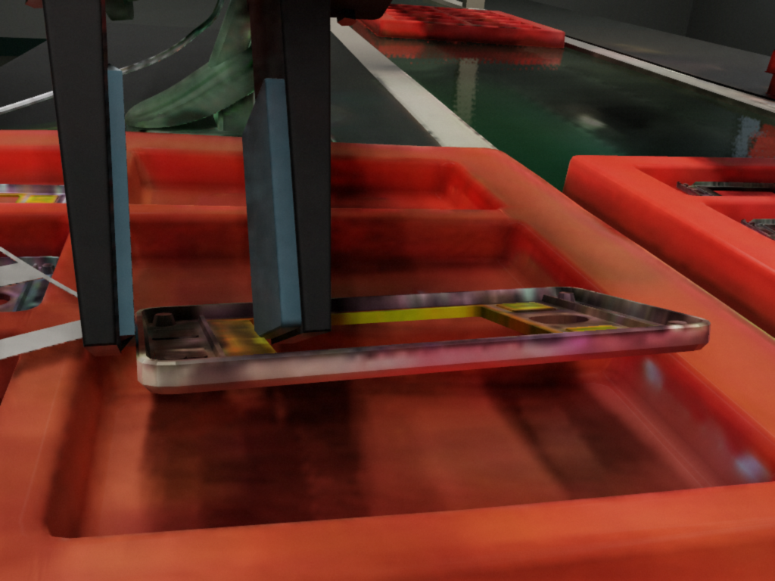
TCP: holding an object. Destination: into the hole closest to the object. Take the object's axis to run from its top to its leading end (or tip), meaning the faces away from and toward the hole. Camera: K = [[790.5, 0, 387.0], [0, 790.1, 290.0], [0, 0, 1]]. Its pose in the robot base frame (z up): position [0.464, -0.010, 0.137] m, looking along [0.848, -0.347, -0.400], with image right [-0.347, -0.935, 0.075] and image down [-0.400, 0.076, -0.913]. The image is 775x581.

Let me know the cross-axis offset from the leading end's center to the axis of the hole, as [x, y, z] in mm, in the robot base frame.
[3.7, -2.9, 0.0]
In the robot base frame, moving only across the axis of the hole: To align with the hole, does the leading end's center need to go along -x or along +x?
+x
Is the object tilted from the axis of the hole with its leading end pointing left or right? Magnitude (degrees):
5 deg right
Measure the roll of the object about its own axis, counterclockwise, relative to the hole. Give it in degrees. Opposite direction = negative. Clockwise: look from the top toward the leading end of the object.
5
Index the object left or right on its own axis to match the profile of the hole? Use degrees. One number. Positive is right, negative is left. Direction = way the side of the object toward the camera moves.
-5
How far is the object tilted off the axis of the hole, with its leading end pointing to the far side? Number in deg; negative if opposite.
-15
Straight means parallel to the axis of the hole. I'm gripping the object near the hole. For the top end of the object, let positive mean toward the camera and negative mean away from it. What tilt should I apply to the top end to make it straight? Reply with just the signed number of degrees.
15
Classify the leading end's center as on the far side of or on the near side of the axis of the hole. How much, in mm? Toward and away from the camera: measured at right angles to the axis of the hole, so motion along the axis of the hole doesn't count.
5 mm to the near side
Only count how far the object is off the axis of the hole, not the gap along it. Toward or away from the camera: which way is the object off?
Toward the camera
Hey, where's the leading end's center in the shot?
(411, 340)
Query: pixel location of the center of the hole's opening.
(411, 399)
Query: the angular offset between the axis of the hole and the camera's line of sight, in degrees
59
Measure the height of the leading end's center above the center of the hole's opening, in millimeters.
15
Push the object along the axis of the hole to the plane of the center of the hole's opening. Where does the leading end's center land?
(404, 411)
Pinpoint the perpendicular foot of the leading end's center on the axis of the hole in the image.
(418, 330)
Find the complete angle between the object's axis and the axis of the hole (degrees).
16
